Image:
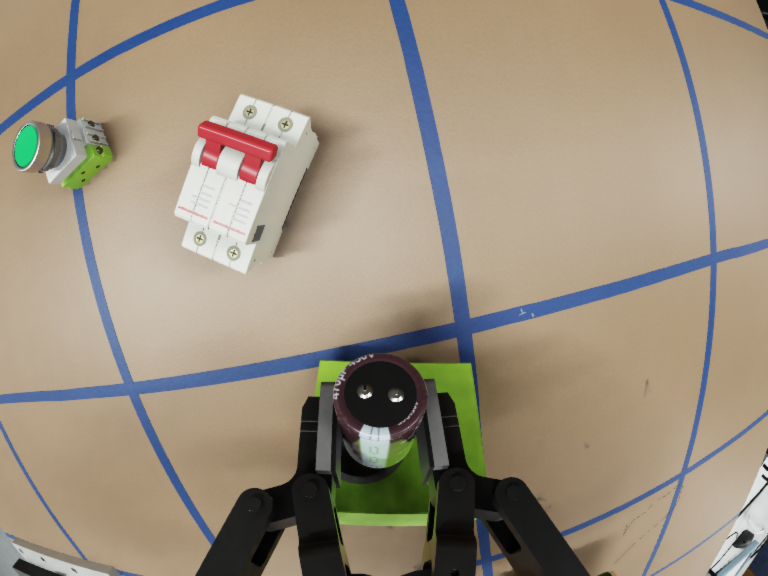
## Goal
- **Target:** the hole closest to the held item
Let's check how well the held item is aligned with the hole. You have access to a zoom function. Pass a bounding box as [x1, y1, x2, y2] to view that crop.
[290, 320, 490, 520]
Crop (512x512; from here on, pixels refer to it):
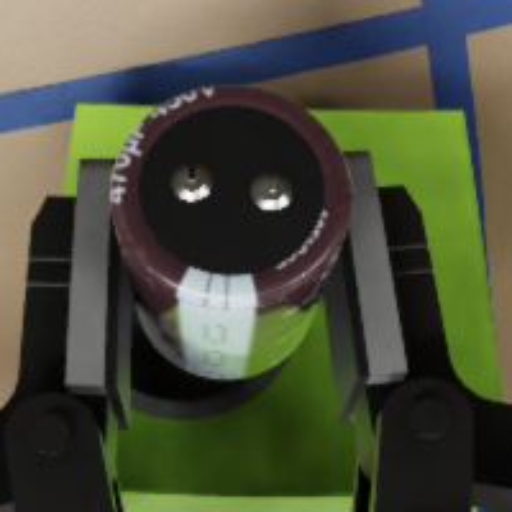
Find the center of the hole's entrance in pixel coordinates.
(183, 310)
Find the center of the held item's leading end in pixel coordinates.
(225, 296)
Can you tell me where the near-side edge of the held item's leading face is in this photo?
(229, 381)
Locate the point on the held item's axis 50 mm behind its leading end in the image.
(231, 188)
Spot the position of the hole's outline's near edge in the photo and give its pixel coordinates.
(185, 401)
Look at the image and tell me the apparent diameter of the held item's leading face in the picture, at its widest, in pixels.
177 px
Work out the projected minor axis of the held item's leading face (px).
165 px
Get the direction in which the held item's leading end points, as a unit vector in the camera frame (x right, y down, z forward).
[-0.03, 0.63, 0.78]
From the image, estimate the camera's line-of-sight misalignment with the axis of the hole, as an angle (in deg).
21.8°
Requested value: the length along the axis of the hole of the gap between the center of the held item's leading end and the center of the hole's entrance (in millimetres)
11.9 mm
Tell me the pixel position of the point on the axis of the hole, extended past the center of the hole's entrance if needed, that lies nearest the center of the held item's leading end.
(180, 286)
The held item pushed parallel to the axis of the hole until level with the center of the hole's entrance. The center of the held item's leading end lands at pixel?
(225, 320)
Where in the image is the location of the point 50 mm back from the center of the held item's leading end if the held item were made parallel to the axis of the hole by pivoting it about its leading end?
(227, 147)
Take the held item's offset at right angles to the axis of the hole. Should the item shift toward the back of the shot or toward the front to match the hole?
Toward the back
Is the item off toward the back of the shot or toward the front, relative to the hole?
Toward the front
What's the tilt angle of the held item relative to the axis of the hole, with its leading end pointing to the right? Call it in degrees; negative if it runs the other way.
-0.3
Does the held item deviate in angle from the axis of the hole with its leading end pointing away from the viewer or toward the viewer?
away
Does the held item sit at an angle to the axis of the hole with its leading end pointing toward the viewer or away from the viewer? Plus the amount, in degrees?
away, 6.7°
